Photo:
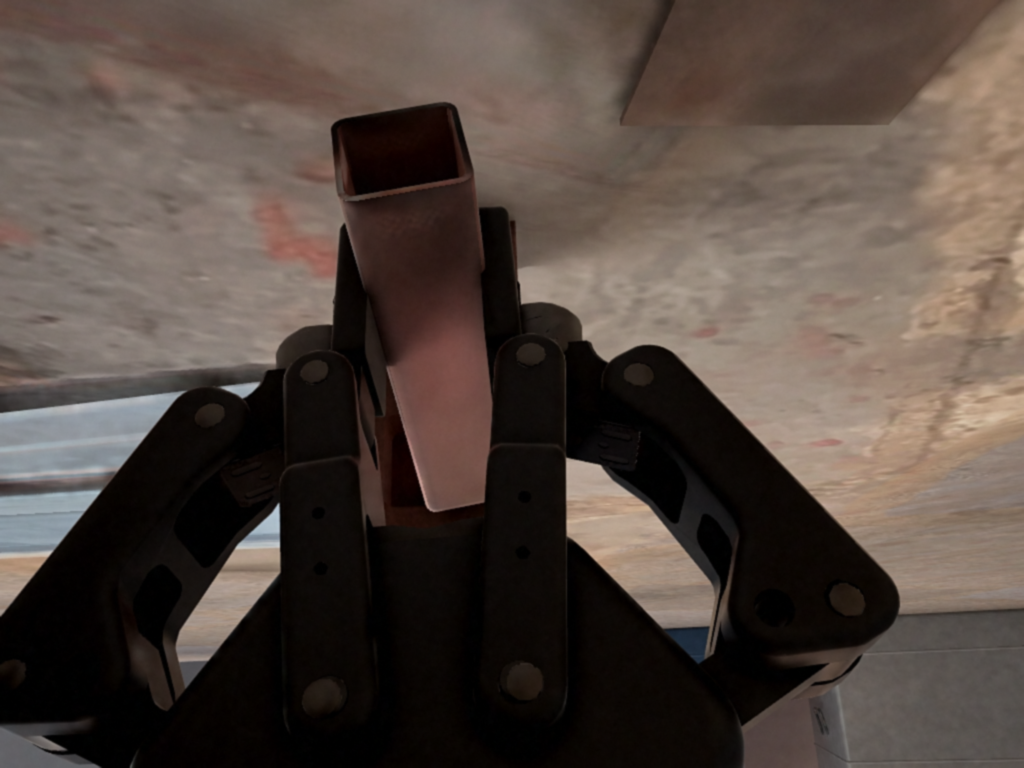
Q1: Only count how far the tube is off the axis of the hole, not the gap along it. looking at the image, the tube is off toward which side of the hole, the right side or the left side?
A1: the right side
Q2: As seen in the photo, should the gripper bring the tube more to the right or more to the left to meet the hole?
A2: It should bring it more to the left.
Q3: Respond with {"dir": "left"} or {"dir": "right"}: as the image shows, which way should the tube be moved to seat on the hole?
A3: {"dir": "left"}
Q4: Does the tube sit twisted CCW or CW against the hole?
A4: It sits twisted 10° CCW.
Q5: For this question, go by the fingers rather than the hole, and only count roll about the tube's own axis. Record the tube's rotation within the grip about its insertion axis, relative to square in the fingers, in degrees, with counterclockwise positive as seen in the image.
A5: +7°
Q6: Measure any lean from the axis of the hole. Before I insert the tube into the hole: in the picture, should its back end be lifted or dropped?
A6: Dropped
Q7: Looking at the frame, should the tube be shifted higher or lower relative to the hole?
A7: Higher
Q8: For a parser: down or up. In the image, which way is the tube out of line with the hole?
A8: down
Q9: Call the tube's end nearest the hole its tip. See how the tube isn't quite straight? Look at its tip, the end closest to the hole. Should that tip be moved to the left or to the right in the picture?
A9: Left
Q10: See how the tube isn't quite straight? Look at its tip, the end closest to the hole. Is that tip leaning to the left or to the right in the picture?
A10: Right
